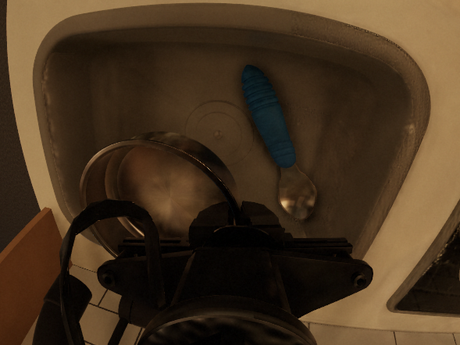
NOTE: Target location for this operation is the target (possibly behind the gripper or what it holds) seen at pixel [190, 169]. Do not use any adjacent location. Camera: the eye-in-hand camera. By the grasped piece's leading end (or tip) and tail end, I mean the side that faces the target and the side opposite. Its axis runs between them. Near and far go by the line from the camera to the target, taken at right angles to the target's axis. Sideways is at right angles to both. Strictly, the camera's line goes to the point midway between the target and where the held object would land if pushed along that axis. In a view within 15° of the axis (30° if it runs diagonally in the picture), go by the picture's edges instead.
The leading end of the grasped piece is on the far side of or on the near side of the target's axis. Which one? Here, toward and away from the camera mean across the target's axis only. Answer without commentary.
far side

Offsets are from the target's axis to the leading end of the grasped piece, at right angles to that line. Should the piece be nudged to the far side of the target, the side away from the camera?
No

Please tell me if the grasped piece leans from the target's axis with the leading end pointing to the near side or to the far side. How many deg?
0 deg

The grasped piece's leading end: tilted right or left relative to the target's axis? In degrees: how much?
left, 1 deg
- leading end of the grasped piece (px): [170, 196]
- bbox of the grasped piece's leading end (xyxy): [112, 132, 238, 246]
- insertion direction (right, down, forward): [0.15, -0.61, 0.78]
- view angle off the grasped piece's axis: 40 deg
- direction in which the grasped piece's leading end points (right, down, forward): [0.14, -0.62, 0.77]
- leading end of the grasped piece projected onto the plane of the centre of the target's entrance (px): [171, 195]
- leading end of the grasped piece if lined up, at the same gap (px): [189, 170]
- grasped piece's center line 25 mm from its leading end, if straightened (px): [154, 220]
